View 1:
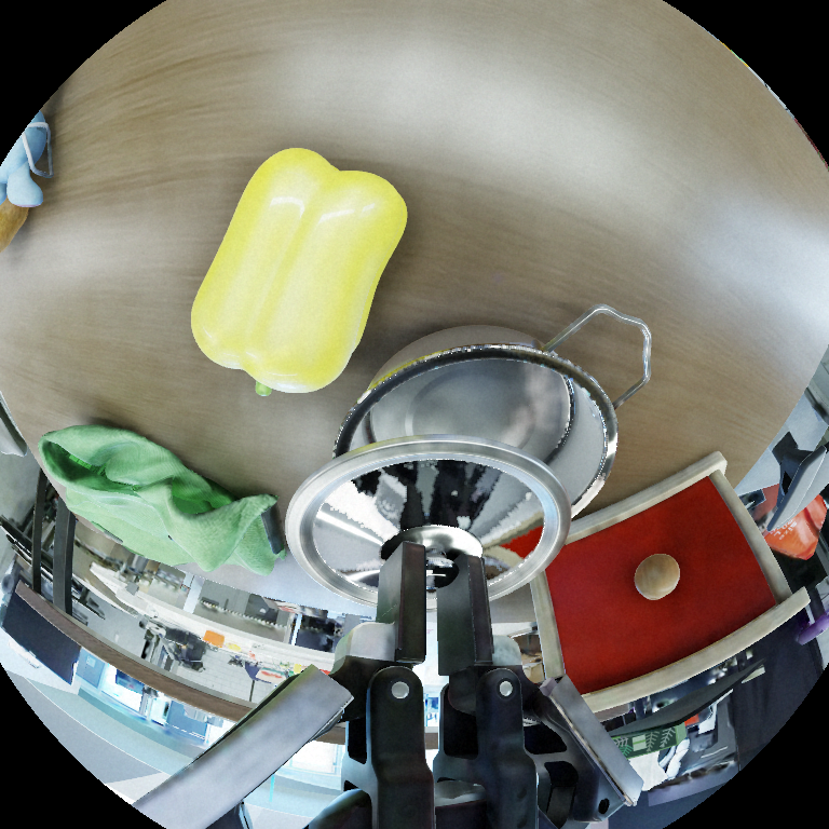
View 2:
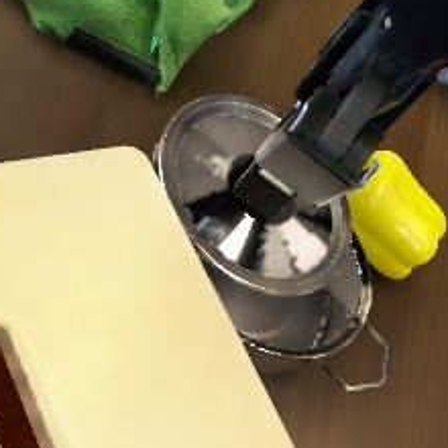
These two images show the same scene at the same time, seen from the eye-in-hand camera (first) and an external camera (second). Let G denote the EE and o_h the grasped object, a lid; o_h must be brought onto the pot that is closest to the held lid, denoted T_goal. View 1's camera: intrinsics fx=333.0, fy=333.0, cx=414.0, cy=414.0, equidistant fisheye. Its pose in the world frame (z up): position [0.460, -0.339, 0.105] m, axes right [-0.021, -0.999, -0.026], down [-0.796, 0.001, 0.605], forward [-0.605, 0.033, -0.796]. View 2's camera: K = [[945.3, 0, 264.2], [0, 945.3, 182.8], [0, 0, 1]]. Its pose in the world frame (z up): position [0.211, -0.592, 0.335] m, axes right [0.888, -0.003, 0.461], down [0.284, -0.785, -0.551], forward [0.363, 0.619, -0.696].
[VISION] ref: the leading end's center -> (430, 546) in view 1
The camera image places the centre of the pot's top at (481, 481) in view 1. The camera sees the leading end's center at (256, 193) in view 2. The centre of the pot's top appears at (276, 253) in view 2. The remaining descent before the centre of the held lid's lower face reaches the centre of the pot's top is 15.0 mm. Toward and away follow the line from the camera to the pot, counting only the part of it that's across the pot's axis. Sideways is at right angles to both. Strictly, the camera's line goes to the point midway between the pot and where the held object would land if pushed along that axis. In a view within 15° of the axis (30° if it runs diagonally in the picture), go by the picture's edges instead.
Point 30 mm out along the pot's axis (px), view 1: (491, 560)
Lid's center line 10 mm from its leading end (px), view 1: (431, 571)
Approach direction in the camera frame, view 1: [0.03, -0.61, 0.80]
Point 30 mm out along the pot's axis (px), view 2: (309, 217)
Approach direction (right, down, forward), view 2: [-0.46, 0.55, 0.70]
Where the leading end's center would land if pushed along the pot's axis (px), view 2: (241, 211)
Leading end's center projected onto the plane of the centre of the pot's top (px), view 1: (430, 512)
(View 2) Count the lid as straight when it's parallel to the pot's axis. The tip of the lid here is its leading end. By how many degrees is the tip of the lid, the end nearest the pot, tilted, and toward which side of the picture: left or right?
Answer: 6° to the left
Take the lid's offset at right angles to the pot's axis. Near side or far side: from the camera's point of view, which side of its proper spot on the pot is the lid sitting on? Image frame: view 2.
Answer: Far side
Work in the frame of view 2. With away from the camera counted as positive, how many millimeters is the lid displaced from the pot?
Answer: 4.9 mm
